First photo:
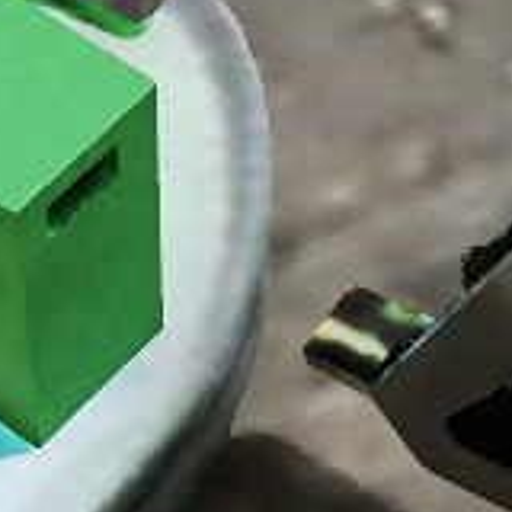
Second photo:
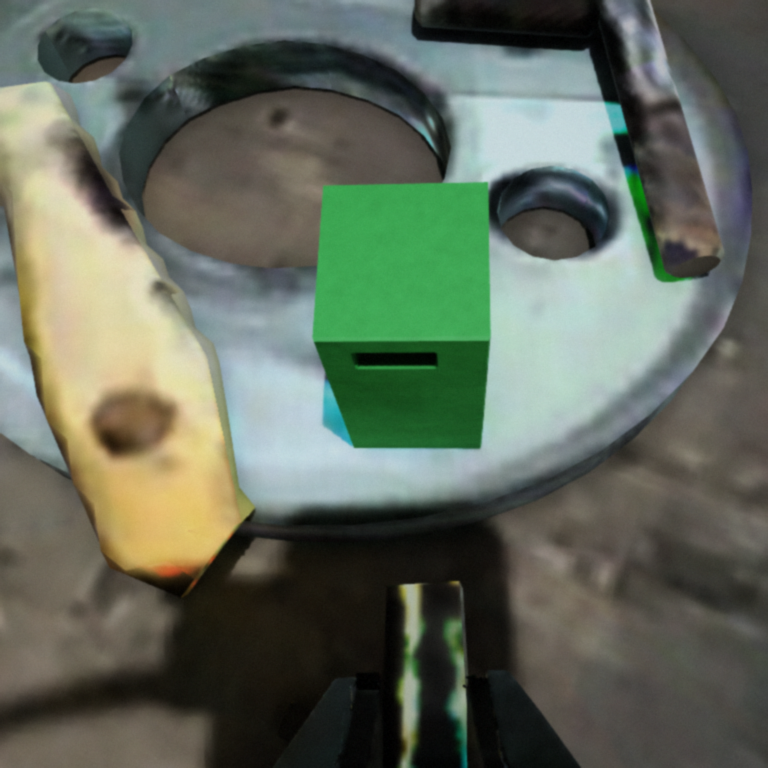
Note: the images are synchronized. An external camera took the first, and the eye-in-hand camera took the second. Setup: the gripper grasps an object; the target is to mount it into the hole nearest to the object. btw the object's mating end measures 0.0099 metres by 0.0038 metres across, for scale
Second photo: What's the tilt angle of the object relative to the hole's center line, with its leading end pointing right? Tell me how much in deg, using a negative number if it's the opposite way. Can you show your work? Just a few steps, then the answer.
Leading end at [425, 586]
10 mm back along its center line: [425, 666]
If it were straight, that would be at [423, 668]
The difference has a component of 1.7 px right
At about 8.1 px/mm, that's 1.7 / 8.1 = 0.2 mm
Its tail end leans asin(0.2 / 10) = 1° that way, so its leading end points left
Answer: -1
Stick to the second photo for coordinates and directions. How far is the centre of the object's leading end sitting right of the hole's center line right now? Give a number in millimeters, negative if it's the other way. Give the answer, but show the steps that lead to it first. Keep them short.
Leading end at [425, 586], hole at [395, 361]
Gap along the axis ≈ 30.6 mm
Pushed straight in, it lands at [428, 368]
Its miss has a component of 33.2 px right
Scale that way ≈ 7.07 px/mm
Offset = 33.2 / 7.07 = 4.7 mm
Answer: 4.7
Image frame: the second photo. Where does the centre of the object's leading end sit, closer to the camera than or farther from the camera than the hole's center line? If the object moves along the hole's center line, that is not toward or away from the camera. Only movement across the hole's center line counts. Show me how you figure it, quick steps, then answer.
The second photo: leading end at [425, 586], hole at [395, 361]
The first photo: leading end at [330, 324], hole at [83, 191]
Let g be the gap along the axis, d the offset away from the second photo's camera, and s the offset to the right in the second photo
s ≈ 4.7 mm
In the second photo it looks 29.0 mm out along the axis: 0.92 g + 0.4 d - 0.01 s = 29.0
In the first photo it looks -2.5 mm across the axis (down is positive): 0.55 d - 0.84 s = -2.5
Solving: g = 30.4 mm, d = 2.6 mm
Answer: Farther
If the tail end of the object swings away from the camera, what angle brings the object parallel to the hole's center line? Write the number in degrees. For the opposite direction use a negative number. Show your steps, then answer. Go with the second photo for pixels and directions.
If it were straight, the object would be seen about 82° from end-on
It's seen about 72° from end-on
Its tail end leans 82 - 72 = 10° closer to the camera, so its leading end points farther from the camera
Answer: 10
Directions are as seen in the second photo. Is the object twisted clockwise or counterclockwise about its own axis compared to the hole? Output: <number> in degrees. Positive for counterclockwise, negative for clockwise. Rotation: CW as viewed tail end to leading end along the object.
8
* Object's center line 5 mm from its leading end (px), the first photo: [368, 342]
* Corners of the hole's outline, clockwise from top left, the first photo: [46, 208], [117, 142], [119, 175], [48, 240]
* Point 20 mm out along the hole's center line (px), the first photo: [224, 284]
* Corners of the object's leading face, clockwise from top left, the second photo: [385, 584], [459, 580], [463, 589], [392, 593]
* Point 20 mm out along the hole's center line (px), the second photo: [390, 500]
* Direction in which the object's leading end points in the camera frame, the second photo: [0.01, -0.85, 0.53]
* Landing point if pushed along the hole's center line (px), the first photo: [110, 182]
